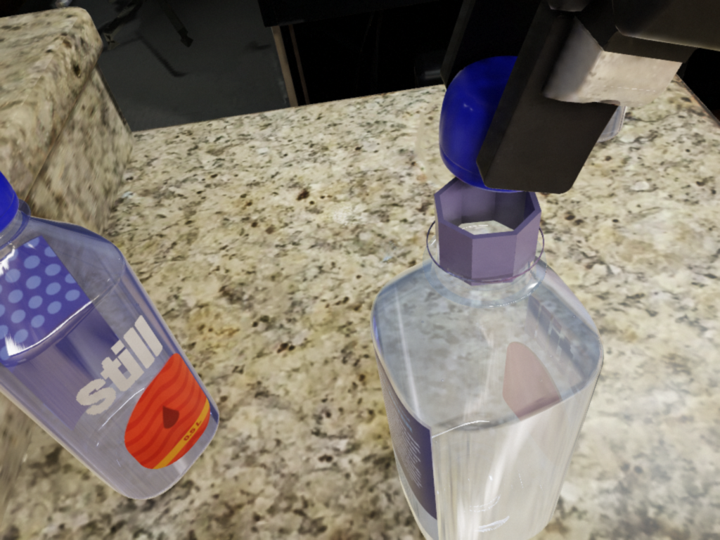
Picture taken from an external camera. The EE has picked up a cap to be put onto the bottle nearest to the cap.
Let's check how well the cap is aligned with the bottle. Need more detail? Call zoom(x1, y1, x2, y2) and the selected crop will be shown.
zoom(360, 40, 610, 290)
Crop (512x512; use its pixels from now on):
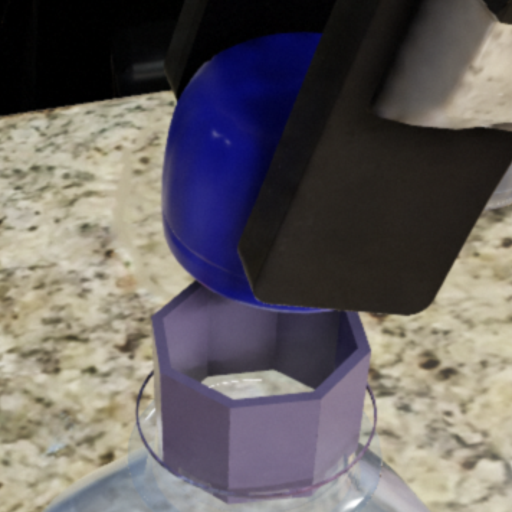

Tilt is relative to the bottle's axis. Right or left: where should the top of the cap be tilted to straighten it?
left

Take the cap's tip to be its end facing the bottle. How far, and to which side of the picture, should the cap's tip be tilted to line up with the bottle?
5° to the right

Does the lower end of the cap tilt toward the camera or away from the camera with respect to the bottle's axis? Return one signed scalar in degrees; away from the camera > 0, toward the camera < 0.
1

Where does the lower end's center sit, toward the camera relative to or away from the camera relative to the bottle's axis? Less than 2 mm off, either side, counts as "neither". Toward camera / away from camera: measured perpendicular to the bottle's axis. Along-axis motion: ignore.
Away

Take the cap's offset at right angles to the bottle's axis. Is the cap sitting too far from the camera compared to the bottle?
Yes

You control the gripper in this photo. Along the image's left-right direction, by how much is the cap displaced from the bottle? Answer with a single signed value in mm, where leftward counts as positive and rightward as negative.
-3 mm

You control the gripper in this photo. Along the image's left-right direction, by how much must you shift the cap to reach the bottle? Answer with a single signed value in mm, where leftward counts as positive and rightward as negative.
+3 mm

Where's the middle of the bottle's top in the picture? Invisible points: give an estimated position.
(257, 332)

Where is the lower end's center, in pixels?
(286, 235)

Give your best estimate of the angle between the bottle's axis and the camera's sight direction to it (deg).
49 deg

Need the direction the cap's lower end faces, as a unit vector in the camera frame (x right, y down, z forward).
[0.04, 0.65, 0.75]

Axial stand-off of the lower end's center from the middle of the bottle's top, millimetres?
5 mm

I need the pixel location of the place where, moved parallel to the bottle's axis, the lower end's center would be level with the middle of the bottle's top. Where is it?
(285, 265)
